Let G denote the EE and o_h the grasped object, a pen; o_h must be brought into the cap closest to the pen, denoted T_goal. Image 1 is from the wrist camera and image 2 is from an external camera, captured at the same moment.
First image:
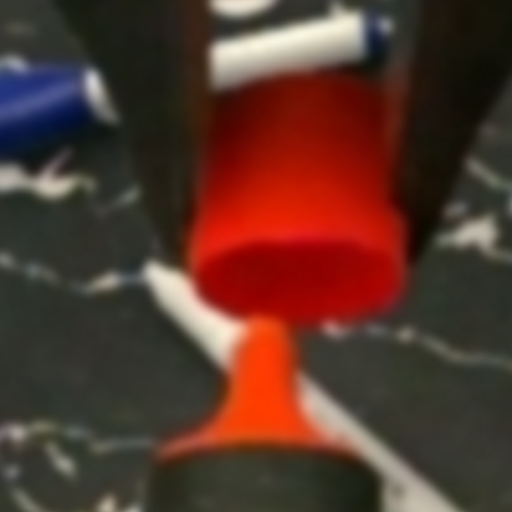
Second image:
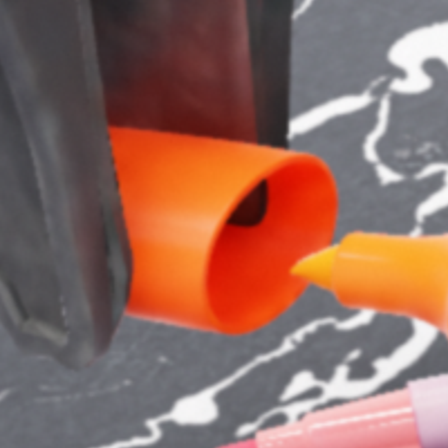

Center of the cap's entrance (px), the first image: (296, 283)
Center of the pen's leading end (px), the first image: (266, 316)
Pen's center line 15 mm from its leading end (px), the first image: (263, 407)
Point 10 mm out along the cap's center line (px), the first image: (294, 344)
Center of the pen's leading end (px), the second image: (298, 264)
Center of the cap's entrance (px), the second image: (272, 243)
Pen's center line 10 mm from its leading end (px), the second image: (380, 273)
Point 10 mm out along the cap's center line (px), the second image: (352, 258)
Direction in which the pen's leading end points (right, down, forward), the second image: [-0.84, -0.09, 0.54]
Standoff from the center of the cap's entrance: 5.7 mm
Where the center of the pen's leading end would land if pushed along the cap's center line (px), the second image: (253, 255)
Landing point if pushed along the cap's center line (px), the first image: (267, 283)
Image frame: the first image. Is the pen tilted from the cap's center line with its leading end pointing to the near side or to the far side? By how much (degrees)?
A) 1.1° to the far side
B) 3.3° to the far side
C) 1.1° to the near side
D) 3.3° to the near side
B
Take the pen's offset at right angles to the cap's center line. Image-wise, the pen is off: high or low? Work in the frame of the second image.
Low
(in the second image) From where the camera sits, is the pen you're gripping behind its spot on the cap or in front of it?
In front
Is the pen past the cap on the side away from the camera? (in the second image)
No
